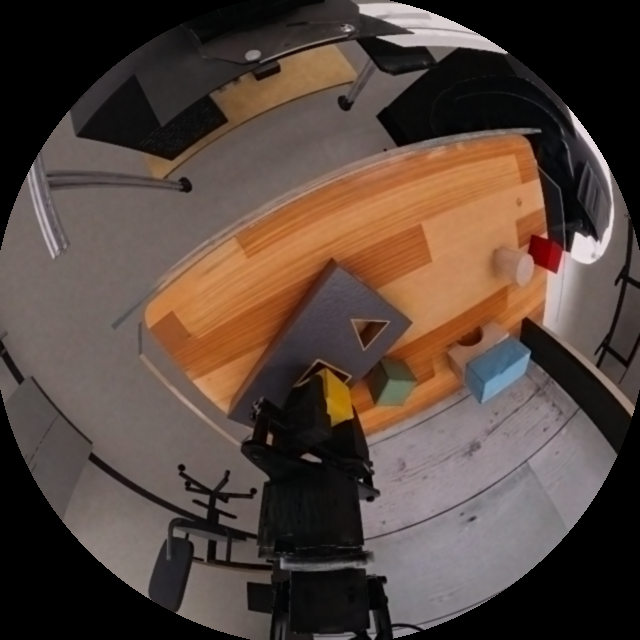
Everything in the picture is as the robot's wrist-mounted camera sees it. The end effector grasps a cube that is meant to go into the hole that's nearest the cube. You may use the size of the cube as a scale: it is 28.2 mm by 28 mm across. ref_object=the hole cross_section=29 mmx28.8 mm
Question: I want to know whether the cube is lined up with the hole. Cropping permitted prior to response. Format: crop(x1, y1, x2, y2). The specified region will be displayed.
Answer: crop(270, 330, 370, 430)
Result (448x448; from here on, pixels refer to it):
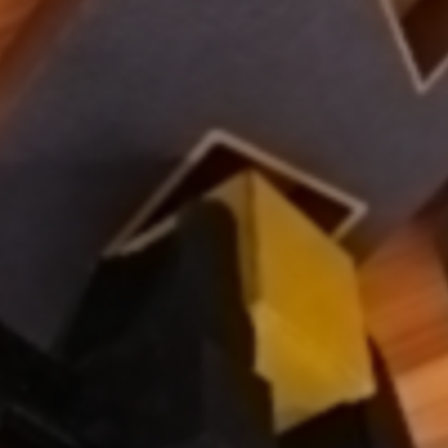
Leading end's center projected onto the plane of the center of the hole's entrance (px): (235, 247)
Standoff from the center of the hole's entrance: 2 mm
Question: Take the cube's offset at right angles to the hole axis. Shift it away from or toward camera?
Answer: Toward
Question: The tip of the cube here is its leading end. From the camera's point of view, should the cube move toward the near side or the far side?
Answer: Toward the near side.
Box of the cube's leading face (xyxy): [117, 161, 354, 331]
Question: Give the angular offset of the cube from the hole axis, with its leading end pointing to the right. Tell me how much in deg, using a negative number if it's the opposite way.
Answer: 5
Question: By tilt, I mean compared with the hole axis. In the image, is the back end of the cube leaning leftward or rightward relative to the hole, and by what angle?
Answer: Leftward, 5°
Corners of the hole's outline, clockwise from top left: (214, 139), (356, 209), (252, 314), (113, 255)
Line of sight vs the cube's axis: 44 degrees
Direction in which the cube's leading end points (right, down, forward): [-0.03, -0.46, 0.89]
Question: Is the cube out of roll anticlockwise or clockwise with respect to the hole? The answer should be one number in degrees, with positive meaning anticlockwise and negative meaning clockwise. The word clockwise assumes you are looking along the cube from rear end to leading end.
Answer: -14
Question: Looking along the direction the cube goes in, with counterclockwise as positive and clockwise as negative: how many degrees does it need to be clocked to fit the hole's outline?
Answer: 14°
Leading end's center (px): (236, 253)
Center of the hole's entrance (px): (234, 233)
